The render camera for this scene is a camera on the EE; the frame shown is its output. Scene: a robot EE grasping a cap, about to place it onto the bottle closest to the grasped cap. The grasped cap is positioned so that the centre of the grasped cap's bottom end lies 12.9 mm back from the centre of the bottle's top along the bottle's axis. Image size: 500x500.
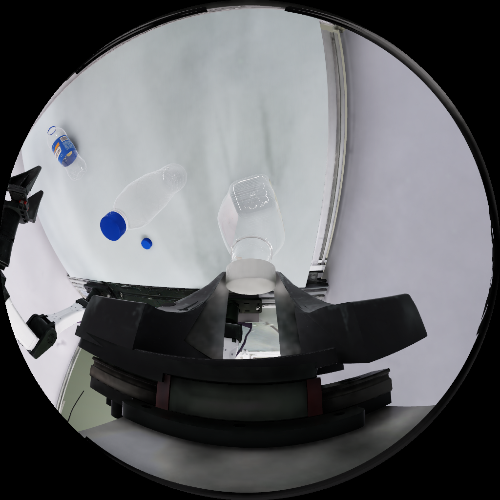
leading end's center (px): x=250, y=270
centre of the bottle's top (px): x=251, y=264
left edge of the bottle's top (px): x=231, y=264
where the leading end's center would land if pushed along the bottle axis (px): x=251, y=260
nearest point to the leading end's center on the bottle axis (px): x=251, y=274
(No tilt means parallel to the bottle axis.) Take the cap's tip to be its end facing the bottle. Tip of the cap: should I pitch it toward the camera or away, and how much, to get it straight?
Away, 21.9°
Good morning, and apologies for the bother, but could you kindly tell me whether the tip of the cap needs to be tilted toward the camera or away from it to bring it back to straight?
Away
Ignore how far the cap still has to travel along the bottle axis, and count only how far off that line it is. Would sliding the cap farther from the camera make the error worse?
No
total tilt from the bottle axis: 22.0°
